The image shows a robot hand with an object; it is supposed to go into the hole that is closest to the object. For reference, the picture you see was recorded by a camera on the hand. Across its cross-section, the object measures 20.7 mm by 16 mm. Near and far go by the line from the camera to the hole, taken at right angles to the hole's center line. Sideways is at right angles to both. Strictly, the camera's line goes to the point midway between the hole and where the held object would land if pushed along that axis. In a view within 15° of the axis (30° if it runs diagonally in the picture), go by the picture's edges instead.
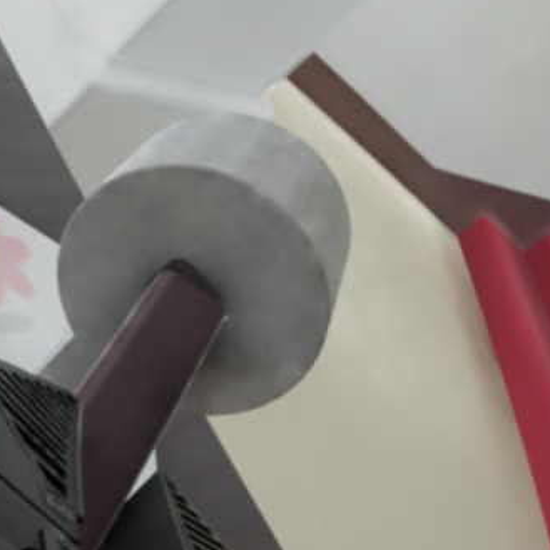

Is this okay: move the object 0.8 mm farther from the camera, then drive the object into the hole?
Not yet. Swing the object's rear end 5° closer to the camera, pivoting on its leading end. Roll it 11° clockwise, as seen from its rear end. Then make that move, and slide it straight in.

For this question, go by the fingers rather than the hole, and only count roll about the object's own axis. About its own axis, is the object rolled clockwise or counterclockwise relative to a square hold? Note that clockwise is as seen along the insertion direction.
Counterclockwise

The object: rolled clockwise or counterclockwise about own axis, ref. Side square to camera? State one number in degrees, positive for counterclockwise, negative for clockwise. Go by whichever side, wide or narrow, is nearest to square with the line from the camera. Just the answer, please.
-6
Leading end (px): [182, 307]
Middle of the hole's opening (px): [187, 299]
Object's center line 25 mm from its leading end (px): [149, 362]
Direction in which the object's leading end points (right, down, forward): [0.36, -0.34, 0.87]
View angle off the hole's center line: 33°
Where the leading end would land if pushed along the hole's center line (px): [189, 297]
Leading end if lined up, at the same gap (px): [180, 309]
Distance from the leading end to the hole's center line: 0.8 mm
